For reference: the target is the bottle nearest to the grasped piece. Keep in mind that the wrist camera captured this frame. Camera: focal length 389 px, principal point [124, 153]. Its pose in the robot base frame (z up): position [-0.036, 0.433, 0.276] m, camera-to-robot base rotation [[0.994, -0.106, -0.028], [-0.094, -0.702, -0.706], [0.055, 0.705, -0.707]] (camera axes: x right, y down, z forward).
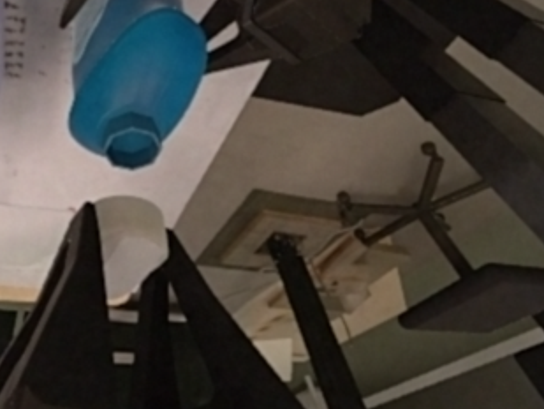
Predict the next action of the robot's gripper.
Tilt the grasped piece's rear end 2.8 degrees right, pivoting on its leading end. Shift the grasped piece 6.3 mm right and 2.7 mm toward the camera. Then guide it straight on.
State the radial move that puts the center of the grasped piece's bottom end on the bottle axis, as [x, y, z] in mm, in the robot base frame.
[6.4, 2.4, 0.0]
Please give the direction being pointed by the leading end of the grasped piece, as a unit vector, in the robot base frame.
[0.05, -0.02, -1.00]
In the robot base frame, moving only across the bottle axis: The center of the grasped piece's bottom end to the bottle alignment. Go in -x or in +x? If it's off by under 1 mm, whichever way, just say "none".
+x
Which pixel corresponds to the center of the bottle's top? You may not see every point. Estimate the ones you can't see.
[132, 150]
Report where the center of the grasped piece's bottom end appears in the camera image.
[122, 221]
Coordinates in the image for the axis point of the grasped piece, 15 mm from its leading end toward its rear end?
[122, 256]
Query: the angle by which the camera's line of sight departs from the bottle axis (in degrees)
44.7
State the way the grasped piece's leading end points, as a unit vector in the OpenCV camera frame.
[0.00, -0.69, 0.72]
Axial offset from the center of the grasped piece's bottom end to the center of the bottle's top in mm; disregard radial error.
35.1 mm
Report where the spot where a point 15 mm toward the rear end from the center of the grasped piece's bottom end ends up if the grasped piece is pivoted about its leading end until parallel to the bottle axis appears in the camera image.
[124, 256]
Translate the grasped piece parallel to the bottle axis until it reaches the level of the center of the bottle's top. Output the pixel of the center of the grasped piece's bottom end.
[118, 155]
